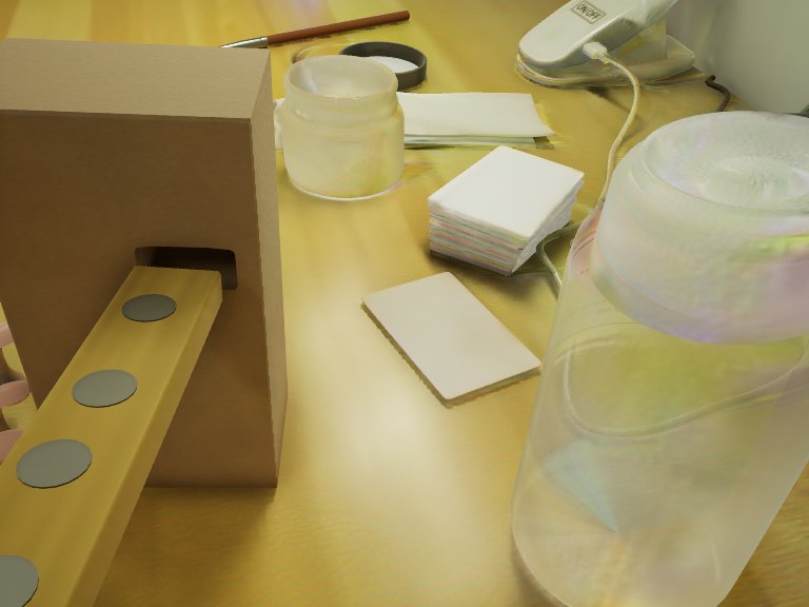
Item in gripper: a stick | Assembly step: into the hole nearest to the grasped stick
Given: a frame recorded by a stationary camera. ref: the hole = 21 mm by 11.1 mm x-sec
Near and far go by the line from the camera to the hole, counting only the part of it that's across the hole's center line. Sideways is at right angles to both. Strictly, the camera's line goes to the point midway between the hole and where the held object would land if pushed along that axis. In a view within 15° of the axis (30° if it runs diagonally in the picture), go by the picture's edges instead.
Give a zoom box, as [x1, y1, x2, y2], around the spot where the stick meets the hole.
[0, 170, 400, 570]
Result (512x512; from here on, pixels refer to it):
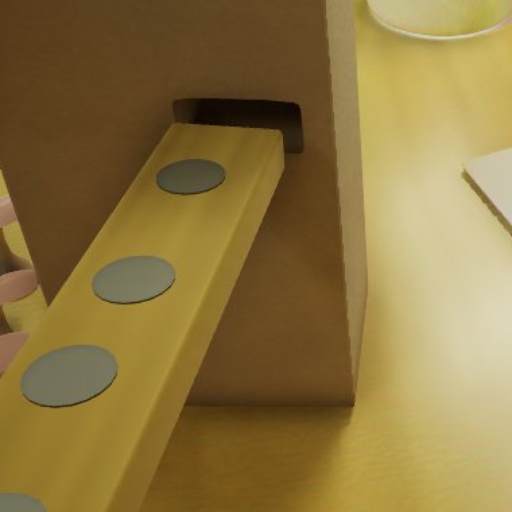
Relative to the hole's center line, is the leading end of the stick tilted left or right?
Right
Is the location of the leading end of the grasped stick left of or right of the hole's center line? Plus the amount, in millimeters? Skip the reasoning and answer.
1 mm left
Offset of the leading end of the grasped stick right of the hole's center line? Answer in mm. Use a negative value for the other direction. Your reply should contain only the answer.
-1
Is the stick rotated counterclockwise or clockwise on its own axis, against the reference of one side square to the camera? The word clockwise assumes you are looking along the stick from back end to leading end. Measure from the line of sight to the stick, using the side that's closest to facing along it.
Counterclockwise
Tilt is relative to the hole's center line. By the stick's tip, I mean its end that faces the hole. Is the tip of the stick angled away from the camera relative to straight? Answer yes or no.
yes
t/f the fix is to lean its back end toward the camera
false
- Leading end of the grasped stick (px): (229, 145)
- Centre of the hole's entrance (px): (239, 126)
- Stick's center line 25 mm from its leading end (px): (183, 230)
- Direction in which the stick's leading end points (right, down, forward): [0.01, -0.50, 0.86]
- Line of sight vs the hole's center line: 37.9°
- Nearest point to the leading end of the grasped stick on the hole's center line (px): (232, 147)
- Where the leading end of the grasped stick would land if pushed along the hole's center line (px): (236, 124)
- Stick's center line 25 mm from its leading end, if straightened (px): (195, 249)
